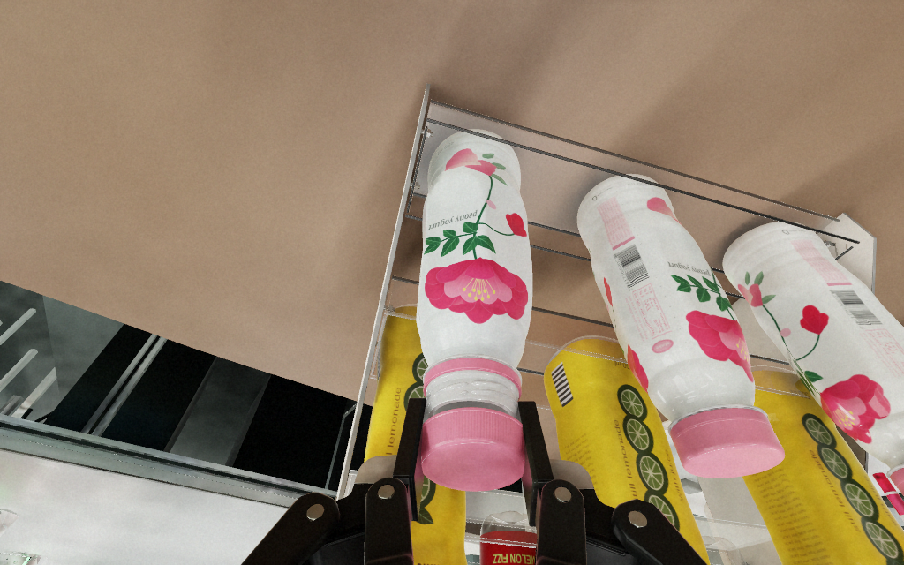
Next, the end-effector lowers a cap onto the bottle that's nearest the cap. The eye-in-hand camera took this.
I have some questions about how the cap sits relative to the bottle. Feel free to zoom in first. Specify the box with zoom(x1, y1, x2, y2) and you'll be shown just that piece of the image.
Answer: zoom(390, 370, 540, 520)
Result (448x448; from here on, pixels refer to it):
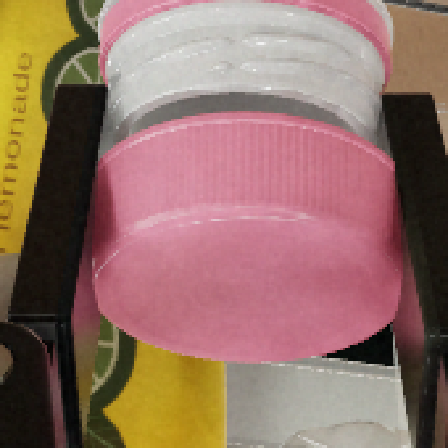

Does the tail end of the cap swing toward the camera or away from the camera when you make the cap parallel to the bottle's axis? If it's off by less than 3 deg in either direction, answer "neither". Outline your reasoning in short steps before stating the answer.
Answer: If it were straight, the cap would be seen about 67° from end-on
It's seen about 61° from end-on
Its tail end leans 67 - 61 = 6° toward the camera, so its leading end points away from the camera
So: away

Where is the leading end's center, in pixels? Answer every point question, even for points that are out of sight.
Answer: [246, 202]

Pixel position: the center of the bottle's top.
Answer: [243, 149]

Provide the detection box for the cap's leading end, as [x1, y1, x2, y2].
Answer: [86, 110, 409, 279]

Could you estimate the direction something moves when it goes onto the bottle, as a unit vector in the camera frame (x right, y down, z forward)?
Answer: [0.04, -0.71, 0.70]

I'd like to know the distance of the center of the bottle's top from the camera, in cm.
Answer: 16.1 cm

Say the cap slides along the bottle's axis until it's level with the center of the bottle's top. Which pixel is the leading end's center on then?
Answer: [246, 149]

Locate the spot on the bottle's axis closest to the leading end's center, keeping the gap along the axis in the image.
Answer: [242, 202]
